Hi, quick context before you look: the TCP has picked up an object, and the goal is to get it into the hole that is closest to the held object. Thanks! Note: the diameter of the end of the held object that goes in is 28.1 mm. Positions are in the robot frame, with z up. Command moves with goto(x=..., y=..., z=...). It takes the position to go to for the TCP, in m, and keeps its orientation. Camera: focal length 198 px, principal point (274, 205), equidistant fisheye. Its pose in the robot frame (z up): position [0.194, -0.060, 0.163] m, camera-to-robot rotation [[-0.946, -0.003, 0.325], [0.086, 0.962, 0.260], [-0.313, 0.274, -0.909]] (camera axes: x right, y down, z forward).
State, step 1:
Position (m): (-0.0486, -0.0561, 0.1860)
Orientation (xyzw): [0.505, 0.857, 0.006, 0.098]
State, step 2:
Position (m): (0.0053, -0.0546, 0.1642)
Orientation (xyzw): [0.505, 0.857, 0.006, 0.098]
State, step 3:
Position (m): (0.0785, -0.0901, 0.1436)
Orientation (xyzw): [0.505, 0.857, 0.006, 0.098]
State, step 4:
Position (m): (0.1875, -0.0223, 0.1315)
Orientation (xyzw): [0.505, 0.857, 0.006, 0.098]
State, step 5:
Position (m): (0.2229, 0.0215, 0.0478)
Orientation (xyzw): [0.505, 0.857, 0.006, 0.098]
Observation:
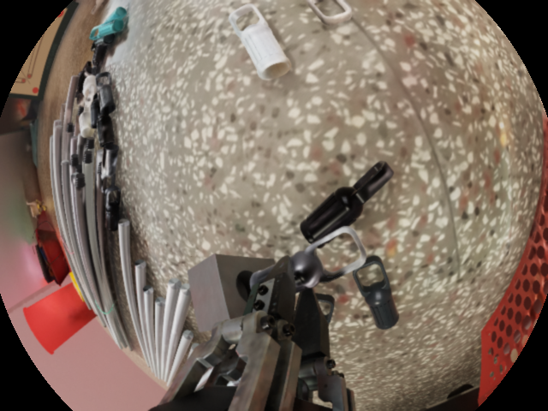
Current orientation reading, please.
[0.505, 0.857, 0.006, 0.098]

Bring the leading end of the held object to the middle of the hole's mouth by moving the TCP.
goto(x=0.2329, y=0.0218, z=0.0475)
